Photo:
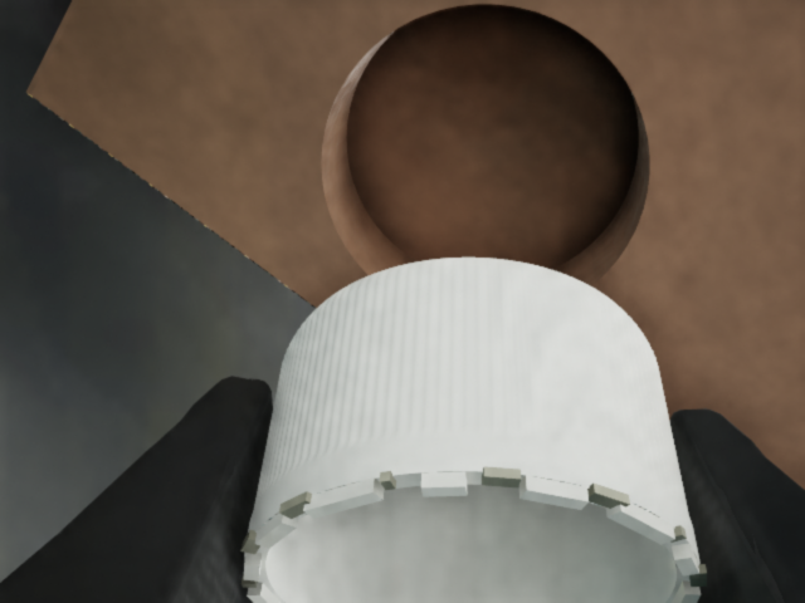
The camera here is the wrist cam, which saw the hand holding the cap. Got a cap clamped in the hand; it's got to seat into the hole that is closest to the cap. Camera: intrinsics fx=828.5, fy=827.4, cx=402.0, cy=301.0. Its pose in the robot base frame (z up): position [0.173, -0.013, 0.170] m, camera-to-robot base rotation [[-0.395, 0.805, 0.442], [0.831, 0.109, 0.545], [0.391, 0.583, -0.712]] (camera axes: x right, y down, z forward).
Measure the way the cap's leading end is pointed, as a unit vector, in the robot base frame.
[-0.33, 0.32, -0.89]

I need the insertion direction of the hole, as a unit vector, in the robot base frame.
[0.00, 0.58, -0.81]

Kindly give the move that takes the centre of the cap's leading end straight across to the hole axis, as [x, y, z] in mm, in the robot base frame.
[-10.4, -4.4, -3.1]

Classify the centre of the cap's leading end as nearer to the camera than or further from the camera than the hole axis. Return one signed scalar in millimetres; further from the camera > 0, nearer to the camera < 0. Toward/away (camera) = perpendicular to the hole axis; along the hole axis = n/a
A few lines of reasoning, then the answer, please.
Leading end at [466, 377], hole at [480, 176]
Gap along the axis ≈ 18.0 mm
Pushed straight in, it lands at [483, 289]
Its miss has a component of 109.2 px further from the camera
Scale that way ≈ 9.59 px/mm
Offset = 109.2 / 9.59 = 11.4 mm
=> 11.4

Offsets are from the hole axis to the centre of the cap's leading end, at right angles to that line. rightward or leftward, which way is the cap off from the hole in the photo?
rightward

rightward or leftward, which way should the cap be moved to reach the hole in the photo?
leftward

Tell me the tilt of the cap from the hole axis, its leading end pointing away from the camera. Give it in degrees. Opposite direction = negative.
-22

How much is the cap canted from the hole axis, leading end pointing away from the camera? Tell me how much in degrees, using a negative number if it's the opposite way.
-22

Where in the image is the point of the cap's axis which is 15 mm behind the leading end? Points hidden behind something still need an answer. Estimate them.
[467, 551]

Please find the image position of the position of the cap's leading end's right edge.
[644, 394]

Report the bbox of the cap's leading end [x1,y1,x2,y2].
[286, 248, 653, 470]

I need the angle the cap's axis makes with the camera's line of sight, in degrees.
53 degrees

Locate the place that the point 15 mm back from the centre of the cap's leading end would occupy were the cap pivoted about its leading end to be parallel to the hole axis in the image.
[445, 491]
